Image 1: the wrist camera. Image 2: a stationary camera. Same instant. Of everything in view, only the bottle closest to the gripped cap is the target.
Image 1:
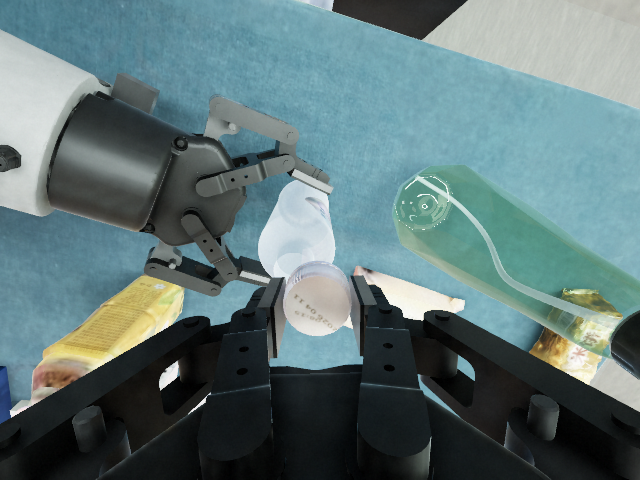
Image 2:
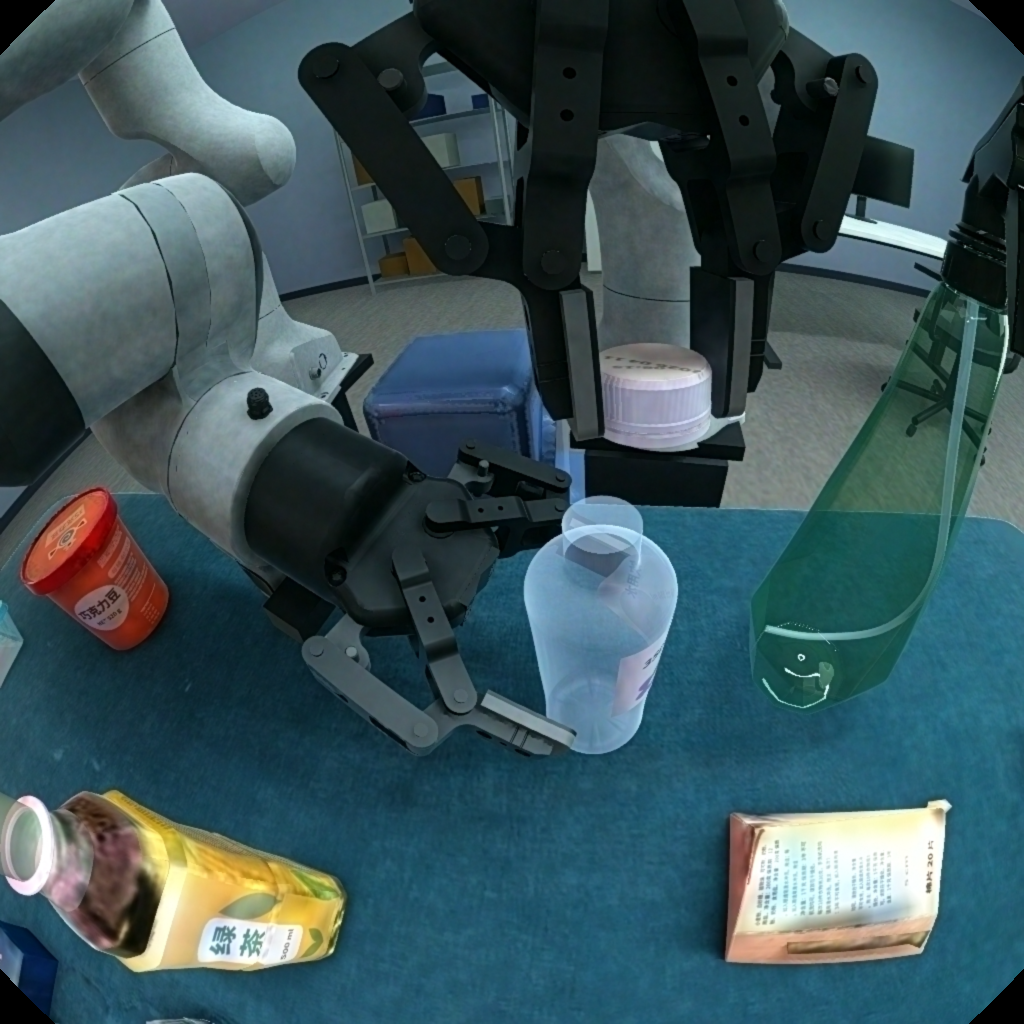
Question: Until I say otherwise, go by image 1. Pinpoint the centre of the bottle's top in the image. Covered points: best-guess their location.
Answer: (293, 271)

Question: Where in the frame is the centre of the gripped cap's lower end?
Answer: (317, 291)

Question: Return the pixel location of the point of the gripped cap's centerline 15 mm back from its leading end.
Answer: (317, 303)

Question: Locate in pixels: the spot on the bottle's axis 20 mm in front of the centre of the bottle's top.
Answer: (291, 286)

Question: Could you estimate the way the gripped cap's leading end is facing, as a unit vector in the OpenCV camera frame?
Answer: [-0.01, -0.21, 0.98]

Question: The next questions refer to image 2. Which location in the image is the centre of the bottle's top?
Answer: (602, 522)

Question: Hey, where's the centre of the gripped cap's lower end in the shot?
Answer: (650, 418)

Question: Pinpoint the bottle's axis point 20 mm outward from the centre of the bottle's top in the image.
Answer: (603, 471)

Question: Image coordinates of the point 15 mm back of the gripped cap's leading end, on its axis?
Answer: (649, 367)

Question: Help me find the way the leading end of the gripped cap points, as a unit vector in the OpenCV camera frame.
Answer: [0.14, 0.80, 0.59]

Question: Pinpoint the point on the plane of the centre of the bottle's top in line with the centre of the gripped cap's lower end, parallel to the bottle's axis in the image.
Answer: (643, 507)

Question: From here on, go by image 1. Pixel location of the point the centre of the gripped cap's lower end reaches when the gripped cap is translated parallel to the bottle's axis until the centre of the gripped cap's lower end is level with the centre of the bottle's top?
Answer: (316, 265)

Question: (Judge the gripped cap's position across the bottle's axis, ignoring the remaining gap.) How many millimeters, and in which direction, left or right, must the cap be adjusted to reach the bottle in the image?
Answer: 14 mm, left

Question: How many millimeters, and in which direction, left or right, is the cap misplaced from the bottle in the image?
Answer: 14 mm, right

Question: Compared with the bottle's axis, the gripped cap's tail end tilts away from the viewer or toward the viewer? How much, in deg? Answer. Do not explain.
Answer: Toward, 7 degrees

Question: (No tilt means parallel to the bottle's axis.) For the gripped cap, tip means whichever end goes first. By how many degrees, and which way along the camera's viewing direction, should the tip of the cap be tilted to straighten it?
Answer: 7° toward the camera

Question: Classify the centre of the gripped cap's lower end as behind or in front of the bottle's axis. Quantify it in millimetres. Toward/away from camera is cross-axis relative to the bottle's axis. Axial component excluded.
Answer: In front, 5 mm

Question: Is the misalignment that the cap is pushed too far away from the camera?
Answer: No

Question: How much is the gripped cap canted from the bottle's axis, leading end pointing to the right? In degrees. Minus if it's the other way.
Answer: 1

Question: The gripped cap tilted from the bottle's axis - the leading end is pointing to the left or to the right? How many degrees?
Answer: Right, 1 degree

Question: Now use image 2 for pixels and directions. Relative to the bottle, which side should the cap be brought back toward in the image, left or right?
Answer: Left

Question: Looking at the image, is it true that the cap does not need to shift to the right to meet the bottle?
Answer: Yes
